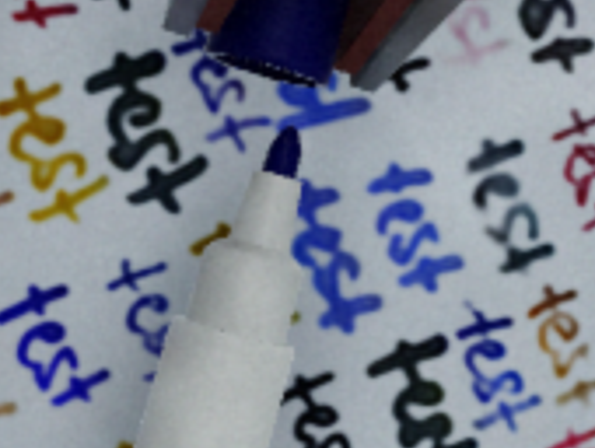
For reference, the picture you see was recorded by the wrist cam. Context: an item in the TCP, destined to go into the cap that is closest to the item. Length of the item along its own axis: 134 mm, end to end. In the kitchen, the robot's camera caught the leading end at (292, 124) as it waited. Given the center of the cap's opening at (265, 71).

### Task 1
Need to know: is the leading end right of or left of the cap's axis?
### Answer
right
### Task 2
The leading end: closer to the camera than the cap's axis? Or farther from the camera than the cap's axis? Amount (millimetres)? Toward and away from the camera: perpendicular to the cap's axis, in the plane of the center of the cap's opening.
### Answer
Can't tell exactly from this view: somewhere between 5 mm closer and 12 mm farther. A closer look or another angle would help.
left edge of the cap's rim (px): (213, 56)
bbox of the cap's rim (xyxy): [213, 55, 317, 86]
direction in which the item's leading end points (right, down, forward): [0.27, -0.96, 0.05]
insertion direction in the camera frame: [0.26, -0.97, 0.02]
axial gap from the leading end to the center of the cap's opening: 6 mm
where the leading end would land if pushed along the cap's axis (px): (304, 80)
